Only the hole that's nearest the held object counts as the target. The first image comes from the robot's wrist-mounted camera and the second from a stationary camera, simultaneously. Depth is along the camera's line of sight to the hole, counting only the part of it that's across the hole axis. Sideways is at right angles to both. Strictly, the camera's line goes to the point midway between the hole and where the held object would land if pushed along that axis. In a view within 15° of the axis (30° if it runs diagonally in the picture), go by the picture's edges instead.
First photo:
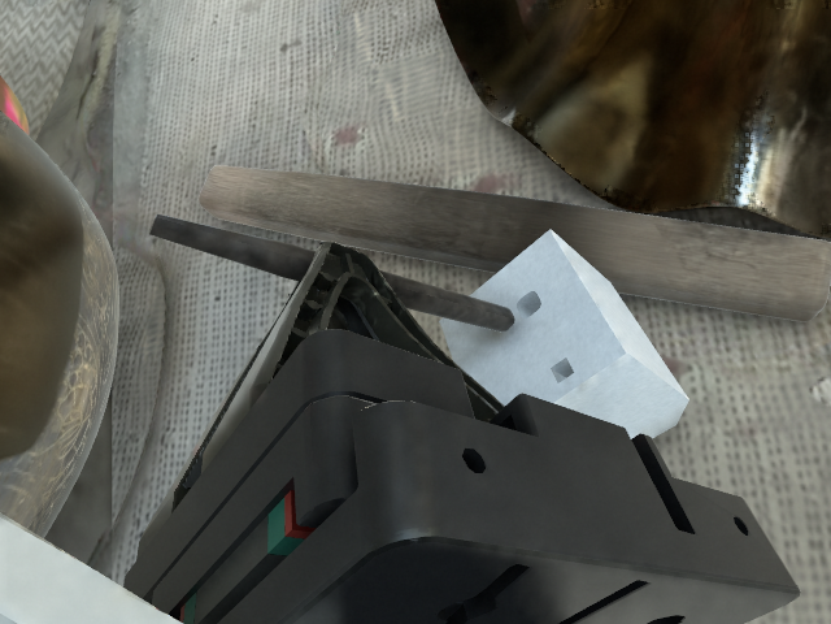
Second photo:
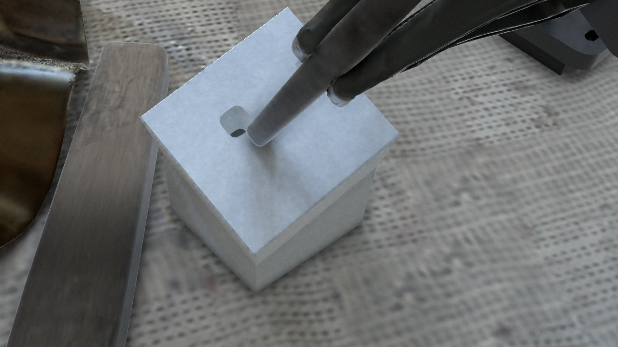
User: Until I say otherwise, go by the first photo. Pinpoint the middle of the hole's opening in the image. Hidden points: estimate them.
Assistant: (528, 304)
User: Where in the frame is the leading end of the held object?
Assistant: (507, 320)
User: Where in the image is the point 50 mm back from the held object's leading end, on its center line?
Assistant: (385, 287)
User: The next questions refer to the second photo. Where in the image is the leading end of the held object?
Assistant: (259, 133)
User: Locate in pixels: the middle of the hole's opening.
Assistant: (236, 121)
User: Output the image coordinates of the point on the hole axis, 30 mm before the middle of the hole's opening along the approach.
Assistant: (230, 87)
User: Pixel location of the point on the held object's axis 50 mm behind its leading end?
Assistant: (304, 88)
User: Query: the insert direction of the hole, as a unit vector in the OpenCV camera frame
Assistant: [-0.07, 0.21, 0.98]
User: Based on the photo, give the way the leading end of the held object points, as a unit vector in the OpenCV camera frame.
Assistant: [-0.27, 0.13, 0.95]
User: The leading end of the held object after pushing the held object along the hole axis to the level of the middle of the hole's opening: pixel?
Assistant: (259, 136)
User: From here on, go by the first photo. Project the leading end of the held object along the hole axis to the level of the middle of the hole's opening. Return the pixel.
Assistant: (512, 324)
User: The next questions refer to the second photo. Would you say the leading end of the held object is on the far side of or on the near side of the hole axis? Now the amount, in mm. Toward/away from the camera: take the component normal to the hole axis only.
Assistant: Near side, 5.2 mm
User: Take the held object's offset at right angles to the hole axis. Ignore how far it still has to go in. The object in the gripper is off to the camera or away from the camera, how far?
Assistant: To the camera, 5.2 mm.
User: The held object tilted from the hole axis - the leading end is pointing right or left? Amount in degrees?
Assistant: Left, 11°
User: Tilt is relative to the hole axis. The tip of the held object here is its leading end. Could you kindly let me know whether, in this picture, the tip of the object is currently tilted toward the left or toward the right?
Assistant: The tip is tilted toward the left.
